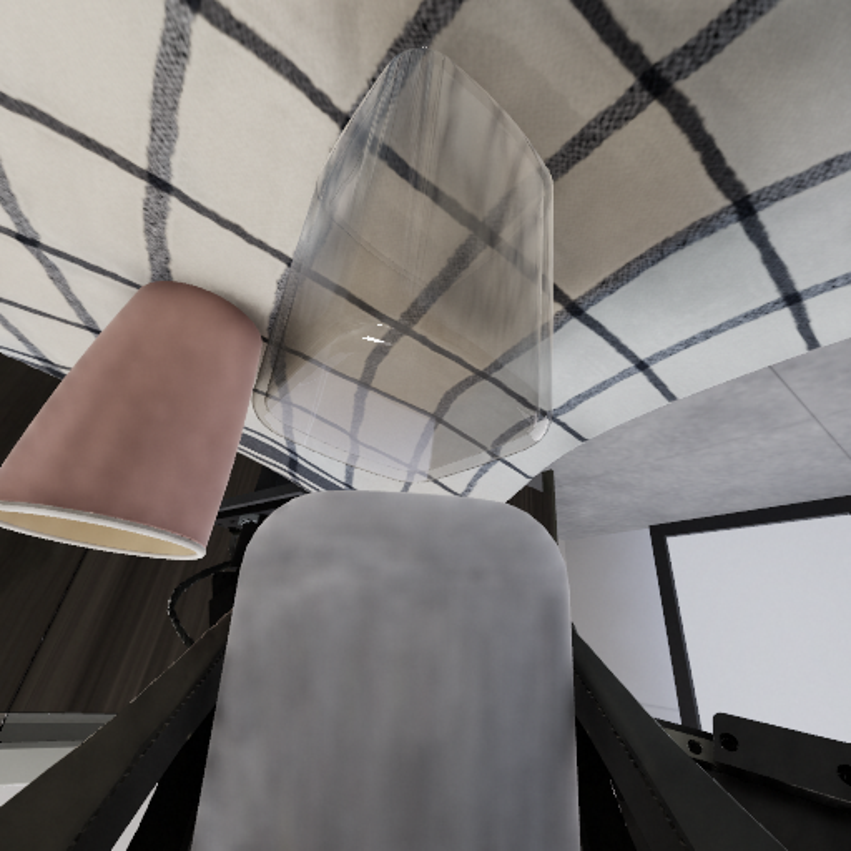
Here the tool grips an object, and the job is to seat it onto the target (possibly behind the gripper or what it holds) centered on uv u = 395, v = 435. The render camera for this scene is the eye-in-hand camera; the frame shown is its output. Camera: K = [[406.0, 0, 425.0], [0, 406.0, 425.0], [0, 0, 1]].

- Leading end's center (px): [411, 496]
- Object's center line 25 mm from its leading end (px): [403, 616]
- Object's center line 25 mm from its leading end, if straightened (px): [396, 619]
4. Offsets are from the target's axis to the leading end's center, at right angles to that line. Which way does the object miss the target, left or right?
right
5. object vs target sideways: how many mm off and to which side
5.4 mm, right
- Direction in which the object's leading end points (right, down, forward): [0.06, -0.97, 0.21]
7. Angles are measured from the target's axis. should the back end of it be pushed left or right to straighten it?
left
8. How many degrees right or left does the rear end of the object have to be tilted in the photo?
3.7° left.
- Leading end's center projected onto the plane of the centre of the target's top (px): [417, 447]
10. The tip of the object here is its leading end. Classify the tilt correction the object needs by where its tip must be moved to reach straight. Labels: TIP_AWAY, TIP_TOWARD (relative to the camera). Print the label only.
TIP_AWAY
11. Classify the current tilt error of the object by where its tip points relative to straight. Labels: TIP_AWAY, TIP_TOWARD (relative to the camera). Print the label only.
TIP_TOWARD
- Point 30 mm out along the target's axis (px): [374, 573]
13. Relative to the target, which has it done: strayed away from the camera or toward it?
away
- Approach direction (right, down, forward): [0.10, -0.87, 0.48]
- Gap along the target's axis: 12.1 mm
